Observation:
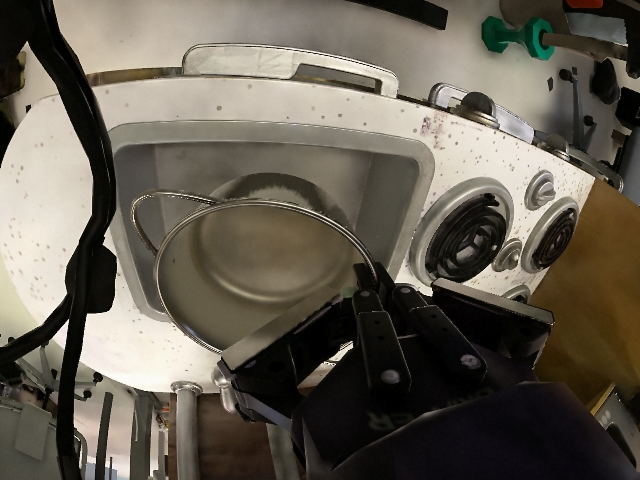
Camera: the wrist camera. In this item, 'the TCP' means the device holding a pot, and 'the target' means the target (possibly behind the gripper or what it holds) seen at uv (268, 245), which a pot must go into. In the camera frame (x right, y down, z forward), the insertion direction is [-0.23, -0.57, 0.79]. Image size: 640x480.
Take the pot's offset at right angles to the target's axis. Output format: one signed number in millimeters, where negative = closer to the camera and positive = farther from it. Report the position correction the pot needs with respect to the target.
7

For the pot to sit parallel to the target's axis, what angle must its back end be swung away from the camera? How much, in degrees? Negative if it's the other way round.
3

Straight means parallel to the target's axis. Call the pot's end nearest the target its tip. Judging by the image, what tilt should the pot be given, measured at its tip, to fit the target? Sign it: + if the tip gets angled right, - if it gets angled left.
-10°

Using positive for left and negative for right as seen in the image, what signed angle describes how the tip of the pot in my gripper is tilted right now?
-10°

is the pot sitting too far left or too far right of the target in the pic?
too far right
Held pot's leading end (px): (272, 244)
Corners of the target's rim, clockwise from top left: (109, 146), (425, 159), (374, 304), (151, 314)
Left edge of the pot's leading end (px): (206, 247)
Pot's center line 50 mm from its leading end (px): (265, 292)
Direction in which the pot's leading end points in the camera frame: [-0.05, -0.55, 0.83]
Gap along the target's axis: 9 mm
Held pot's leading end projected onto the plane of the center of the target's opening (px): (271, 237)
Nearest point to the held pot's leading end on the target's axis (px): (269, 252)
